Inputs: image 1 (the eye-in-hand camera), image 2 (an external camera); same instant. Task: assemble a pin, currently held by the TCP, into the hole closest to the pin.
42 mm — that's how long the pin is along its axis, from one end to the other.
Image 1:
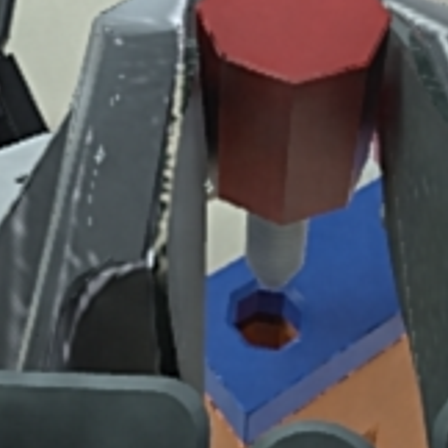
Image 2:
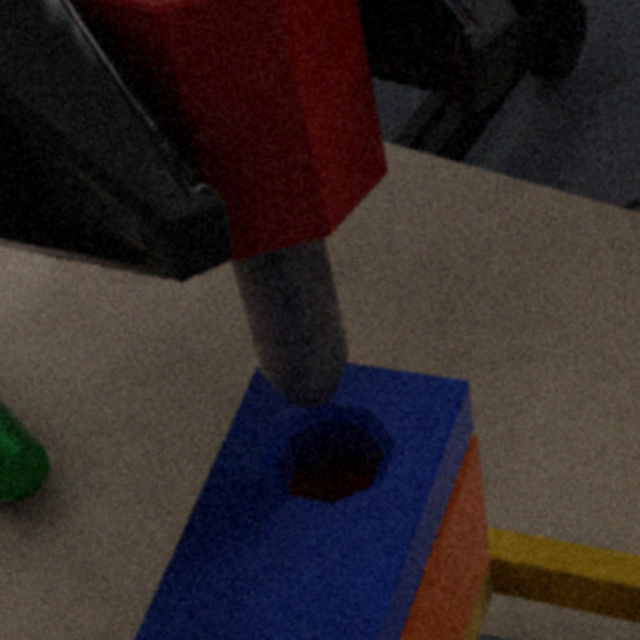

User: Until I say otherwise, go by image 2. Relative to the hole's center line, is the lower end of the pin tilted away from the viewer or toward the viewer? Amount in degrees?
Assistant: 4° toward

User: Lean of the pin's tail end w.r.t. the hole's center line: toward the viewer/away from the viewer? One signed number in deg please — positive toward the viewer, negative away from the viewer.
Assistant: -4

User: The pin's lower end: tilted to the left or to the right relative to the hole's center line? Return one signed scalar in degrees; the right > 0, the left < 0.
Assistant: 2

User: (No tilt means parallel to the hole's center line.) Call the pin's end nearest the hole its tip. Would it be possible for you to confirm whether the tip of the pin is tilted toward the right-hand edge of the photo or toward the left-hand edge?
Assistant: It is tilted toward the right-hand edge.

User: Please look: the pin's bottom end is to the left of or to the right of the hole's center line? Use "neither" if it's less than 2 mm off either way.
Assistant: neither

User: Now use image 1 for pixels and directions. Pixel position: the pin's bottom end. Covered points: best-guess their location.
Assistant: (272, 274)

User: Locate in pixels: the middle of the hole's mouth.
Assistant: (268, 313)

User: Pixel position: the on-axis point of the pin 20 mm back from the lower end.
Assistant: (281, 164)

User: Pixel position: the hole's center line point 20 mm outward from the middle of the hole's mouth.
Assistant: (276, 202)

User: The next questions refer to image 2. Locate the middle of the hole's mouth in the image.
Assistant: (327, 452)

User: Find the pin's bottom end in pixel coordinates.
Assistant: (312, 391)

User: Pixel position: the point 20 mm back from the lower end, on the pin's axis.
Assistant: (263, 194)

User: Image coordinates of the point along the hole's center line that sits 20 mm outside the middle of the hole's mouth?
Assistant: (292, 281)

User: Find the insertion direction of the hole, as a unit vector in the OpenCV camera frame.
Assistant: [0.23, 0.65, 0.72]

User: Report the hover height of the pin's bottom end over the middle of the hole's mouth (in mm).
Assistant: 7.7

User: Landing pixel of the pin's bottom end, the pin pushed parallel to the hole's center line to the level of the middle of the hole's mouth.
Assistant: (324, 453)

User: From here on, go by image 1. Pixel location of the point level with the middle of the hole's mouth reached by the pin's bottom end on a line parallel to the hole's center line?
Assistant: (269, 314)

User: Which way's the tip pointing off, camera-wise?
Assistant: Away from the camera.

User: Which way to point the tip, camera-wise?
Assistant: Toward the camera.

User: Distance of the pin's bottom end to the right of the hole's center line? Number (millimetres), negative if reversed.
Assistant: 0.2
